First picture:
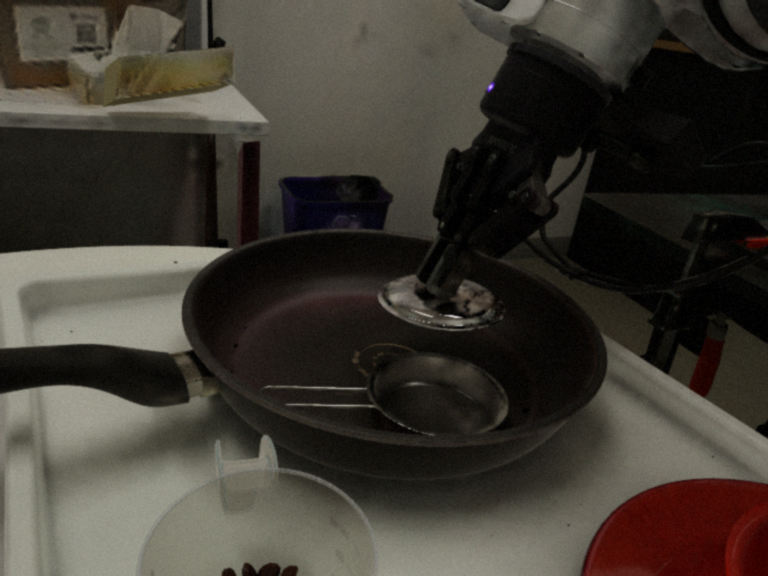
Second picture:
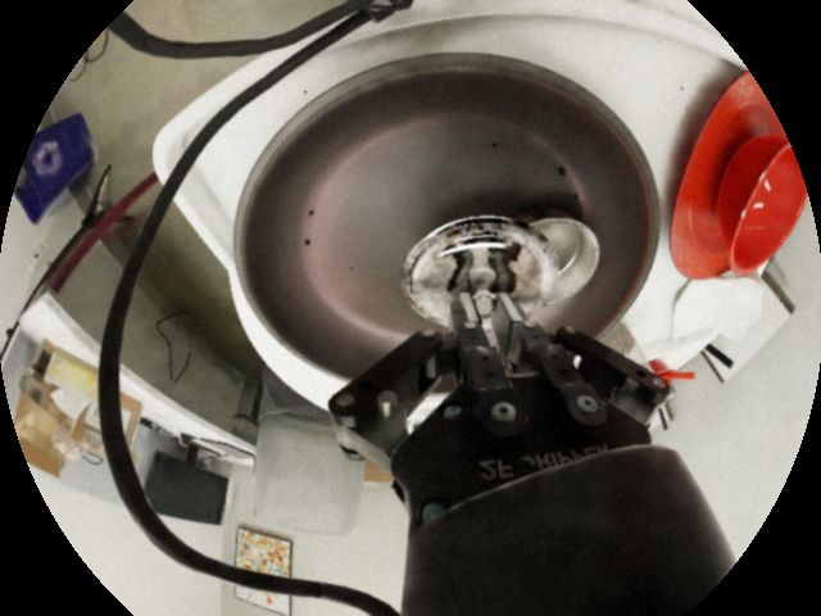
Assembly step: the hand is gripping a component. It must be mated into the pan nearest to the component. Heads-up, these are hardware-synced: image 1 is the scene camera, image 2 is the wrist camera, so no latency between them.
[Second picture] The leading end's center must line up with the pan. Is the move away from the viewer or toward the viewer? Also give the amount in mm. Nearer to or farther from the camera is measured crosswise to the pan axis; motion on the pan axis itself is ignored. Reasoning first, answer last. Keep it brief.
The second picture: leading end at (481, 282), pan at (460, 310)
The first picture: leading end at (440, 302), pan at (397, 303)
Let g be the gap along the axis, d the offset away from the second picture's camera, and s the offset to the right in the second picture
s ≈ 16.5 mm
In the second picture it looks -14.4 mm out along the axis: 0.78 g + 0.62 d - 0.03 s = -14.4
In the first picture it looks 5.7 mm out along the axis: 0.89 g - 0.27 d - 0.37 s = 5.7
Solving: g = 4.7 mm, d = -28.3 mm
Final answer: away, 28.3 mm
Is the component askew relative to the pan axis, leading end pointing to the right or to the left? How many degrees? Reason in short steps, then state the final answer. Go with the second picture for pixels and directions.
Leading end at (481, 282)
10 mm back along its center line: (482, 295)
If it were straight, that would be at (484, 295)
The difference has a component of 1.3 px to the left
At about 1.7 px/mm, that's 1.3 / 1.7 = 0.8 mm
Its rear end leans asin(0.8 / 10) = 5° that way, so its leading end points to the right
Final answer: right, 5 degrees
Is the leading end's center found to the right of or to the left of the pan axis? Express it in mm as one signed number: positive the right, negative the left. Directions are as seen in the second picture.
+16.5
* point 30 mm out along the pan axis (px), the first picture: (402, 267)
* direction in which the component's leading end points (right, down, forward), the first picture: [-0.08, 0.92, 0.38]
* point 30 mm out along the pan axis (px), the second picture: (466, 347)
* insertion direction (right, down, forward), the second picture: [-0.01, -0.77, 0.64]
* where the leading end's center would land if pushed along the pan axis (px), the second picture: (479, 277)
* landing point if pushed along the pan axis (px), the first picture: (439, 307)
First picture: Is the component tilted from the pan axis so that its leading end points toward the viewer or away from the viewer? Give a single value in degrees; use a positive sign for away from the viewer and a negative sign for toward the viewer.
-3
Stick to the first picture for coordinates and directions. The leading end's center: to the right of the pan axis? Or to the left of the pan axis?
right
